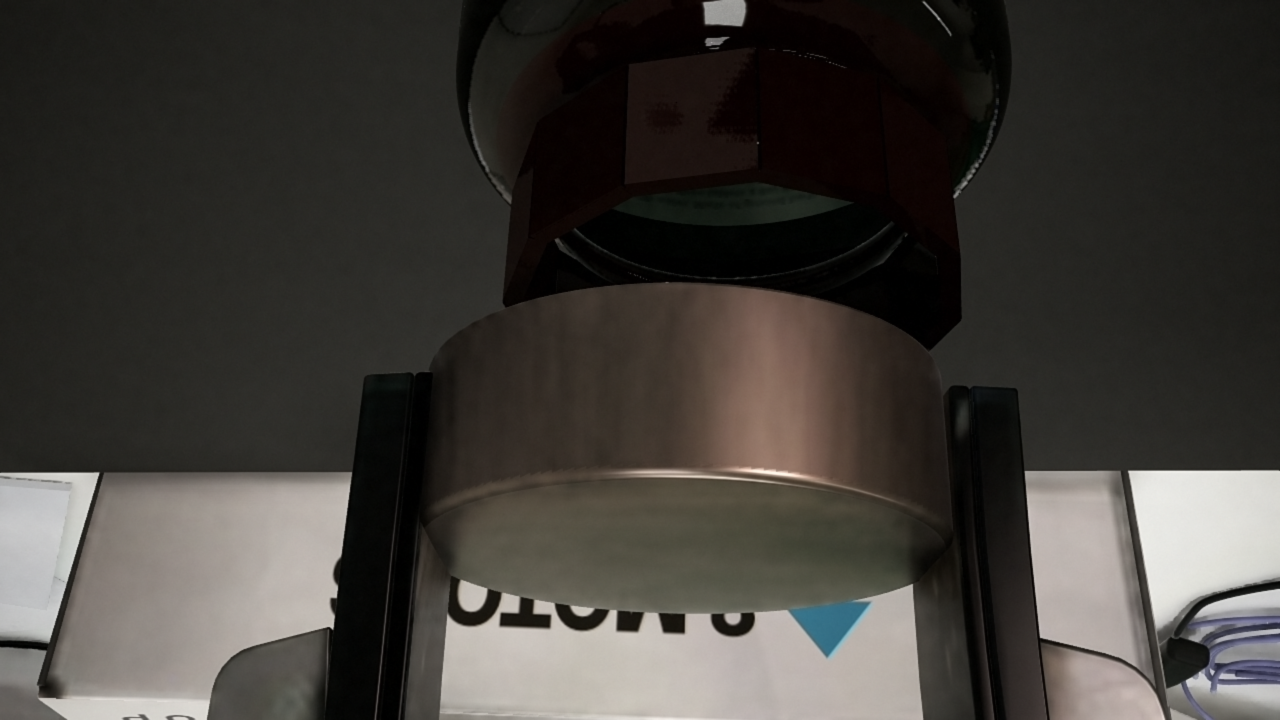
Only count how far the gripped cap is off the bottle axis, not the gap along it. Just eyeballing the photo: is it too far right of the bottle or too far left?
It's too far left.
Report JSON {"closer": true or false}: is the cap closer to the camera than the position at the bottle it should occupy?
{"closer": false}
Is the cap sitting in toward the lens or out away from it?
out
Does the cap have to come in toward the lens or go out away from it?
in
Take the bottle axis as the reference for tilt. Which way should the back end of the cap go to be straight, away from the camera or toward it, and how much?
Toward the camera, 6 degrees.
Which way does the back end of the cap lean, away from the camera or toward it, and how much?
Away from the camera, 6 degrees.
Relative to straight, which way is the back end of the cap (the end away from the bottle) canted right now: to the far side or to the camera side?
Far side
